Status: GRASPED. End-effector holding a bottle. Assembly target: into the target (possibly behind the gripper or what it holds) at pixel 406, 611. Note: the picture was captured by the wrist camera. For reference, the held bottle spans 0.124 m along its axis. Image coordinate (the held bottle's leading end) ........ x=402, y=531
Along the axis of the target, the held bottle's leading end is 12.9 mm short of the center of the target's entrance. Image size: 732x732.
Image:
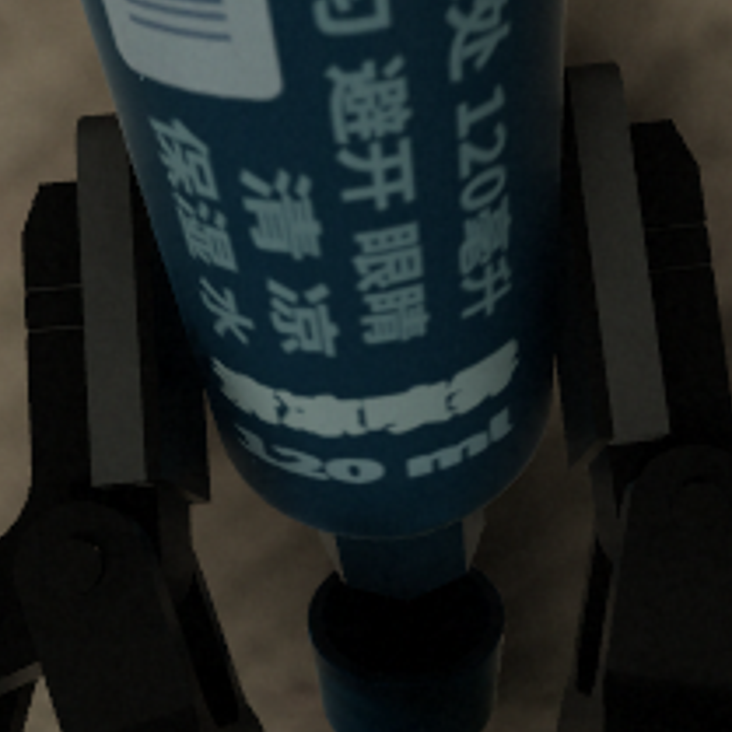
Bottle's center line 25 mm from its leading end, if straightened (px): x=397, y=376
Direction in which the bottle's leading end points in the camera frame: [0.09, 0.62, 0.78]
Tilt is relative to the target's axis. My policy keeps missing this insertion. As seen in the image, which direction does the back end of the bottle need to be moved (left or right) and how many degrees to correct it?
Right, 3.5 degrees
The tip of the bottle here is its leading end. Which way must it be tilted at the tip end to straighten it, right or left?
left
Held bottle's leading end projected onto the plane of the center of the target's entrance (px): x=404, y=600
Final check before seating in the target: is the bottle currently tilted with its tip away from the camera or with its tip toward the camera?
It is tilted with its tip 13.7° away from the camera.
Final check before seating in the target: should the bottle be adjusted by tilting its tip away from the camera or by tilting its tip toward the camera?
It should be adjusted by tilting its tip 13.7° toward the camera.
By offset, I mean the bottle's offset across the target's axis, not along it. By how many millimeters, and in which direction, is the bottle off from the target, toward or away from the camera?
2.3 mm away from the camera
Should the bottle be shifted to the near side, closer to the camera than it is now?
Yes
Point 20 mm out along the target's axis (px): x=402, y=501
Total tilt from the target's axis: 14.2°
